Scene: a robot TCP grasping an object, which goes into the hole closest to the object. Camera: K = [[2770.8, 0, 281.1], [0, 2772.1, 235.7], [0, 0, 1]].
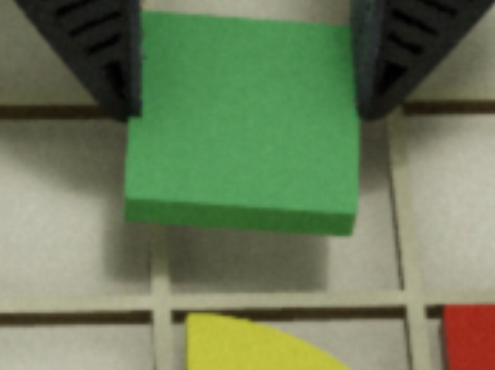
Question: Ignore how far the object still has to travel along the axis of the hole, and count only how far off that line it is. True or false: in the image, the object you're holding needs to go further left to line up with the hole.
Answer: False

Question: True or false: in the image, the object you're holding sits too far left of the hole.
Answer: True

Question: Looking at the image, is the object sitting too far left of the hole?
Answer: Yes

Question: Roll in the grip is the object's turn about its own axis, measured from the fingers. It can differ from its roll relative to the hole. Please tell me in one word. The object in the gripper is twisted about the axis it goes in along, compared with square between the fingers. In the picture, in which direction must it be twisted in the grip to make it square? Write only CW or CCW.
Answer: CCW

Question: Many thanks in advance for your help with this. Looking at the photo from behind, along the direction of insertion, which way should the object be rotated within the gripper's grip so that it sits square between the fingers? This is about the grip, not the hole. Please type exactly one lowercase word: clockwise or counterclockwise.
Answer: counterclockwise

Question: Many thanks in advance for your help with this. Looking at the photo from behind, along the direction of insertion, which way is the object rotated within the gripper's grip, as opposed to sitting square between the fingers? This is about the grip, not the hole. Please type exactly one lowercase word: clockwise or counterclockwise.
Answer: clockwise

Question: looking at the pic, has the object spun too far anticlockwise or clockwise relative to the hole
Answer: clockwise

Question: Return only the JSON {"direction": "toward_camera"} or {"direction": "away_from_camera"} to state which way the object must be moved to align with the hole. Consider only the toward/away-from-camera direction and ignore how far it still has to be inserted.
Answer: {"direction": "away_from_camera"}
